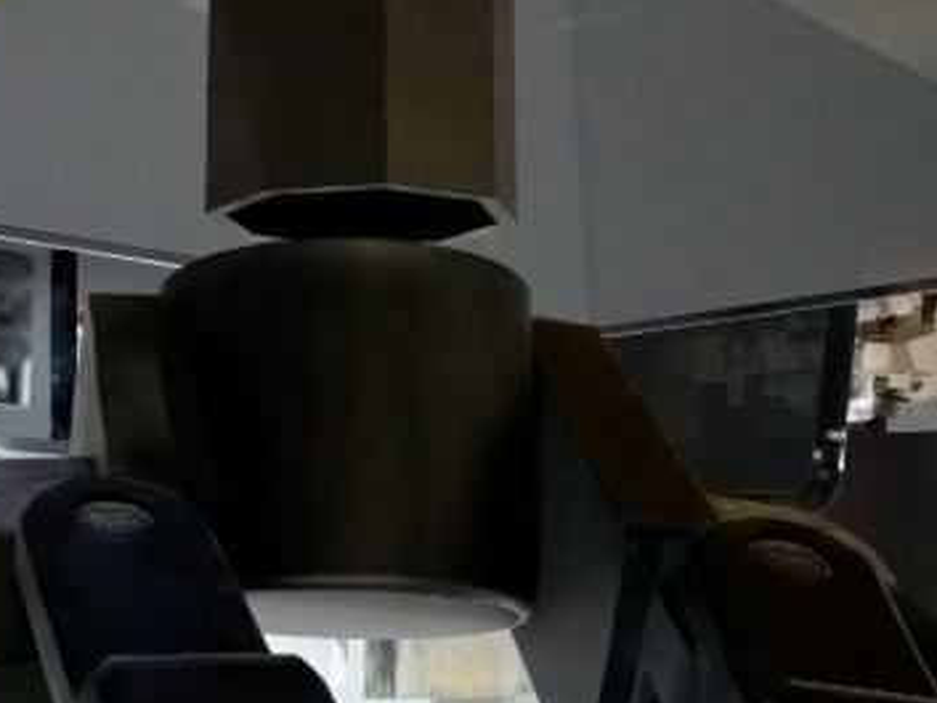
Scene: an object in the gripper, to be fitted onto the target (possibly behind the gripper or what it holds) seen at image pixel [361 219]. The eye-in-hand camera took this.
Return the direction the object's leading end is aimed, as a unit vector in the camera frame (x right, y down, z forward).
[0.05, -0.95, 0.32]
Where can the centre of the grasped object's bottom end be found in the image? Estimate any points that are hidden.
[342, 292]
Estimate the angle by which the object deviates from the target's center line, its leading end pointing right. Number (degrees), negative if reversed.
0
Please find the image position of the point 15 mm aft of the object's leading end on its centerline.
[341, 472]
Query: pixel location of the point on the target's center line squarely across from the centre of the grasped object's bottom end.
[361, 287]
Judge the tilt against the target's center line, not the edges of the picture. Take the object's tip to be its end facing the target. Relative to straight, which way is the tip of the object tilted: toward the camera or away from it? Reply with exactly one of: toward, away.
away
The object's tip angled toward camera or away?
away
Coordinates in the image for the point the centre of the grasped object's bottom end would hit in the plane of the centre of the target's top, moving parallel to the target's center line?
[342, 226]
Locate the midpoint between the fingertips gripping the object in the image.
[321, 415]
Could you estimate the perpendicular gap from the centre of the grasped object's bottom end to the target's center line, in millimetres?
3.1
